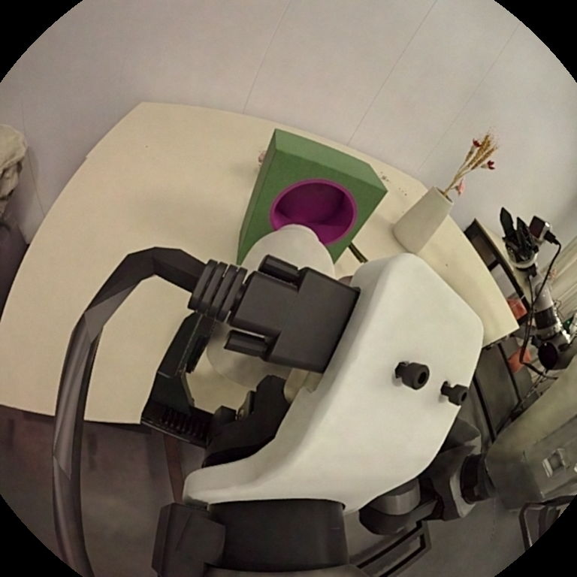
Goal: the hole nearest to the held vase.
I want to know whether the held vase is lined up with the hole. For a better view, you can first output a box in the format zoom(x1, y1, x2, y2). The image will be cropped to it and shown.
zoom(120, 120, 420, 420)
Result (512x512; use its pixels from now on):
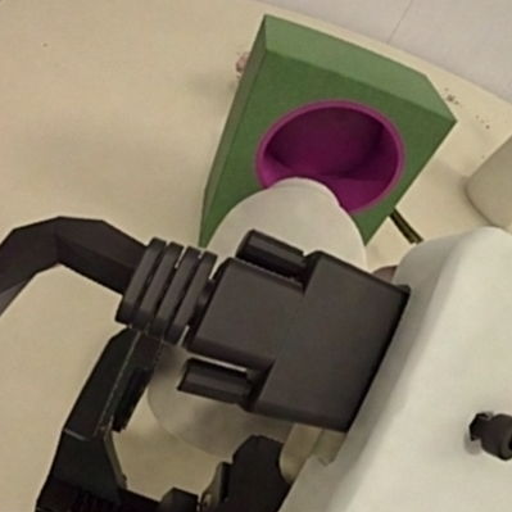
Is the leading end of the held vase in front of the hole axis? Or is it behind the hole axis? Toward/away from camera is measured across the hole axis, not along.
behind
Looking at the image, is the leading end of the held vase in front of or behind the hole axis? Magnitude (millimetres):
22.4 mm behind
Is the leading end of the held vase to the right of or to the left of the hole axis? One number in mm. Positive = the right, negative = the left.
-21.7
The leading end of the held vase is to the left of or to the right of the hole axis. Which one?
left
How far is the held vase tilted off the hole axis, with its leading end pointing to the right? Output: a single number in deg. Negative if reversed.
11
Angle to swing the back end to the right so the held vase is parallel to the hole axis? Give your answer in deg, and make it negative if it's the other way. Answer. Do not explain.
11
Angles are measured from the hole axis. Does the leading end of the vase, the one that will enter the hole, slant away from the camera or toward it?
away
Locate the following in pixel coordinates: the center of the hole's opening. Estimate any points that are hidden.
(331, 166)
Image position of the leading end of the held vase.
(300, 211)
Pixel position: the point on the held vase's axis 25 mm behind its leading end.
(293, 237)
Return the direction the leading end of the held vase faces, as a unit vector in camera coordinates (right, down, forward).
[0.16, -0.70, 0.69]
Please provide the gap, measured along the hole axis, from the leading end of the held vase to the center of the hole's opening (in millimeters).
9.1
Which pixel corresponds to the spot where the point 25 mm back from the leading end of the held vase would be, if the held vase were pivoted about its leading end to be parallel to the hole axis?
(303, 243)
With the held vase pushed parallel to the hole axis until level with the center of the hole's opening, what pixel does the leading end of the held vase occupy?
(298, 200)
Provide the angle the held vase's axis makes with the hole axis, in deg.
15
